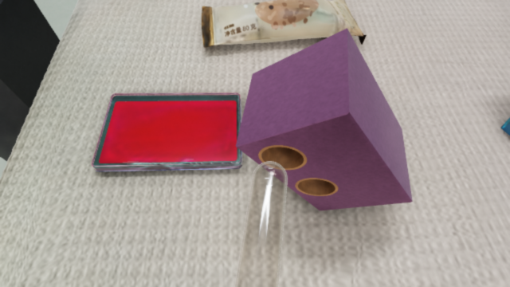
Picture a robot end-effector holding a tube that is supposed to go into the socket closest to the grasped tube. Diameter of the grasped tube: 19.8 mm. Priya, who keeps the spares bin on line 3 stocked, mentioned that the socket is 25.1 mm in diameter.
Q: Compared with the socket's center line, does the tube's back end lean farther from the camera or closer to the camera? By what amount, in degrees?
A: 0°
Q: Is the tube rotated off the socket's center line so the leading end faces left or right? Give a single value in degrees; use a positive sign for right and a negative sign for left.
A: -1
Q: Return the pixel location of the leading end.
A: [271, 163]
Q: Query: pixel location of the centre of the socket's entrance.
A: [282, 158]
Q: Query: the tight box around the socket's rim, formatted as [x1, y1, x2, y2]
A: [261, 147, 303, 168]
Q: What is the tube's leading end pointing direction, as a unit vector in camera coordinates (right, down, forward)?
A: [0.14, -0.83, 0.54]
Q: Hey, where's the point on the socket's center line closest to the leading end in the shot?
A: [281, 166]
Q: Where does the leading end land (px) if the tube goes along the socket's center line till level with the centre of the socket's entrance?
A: [272, 155]
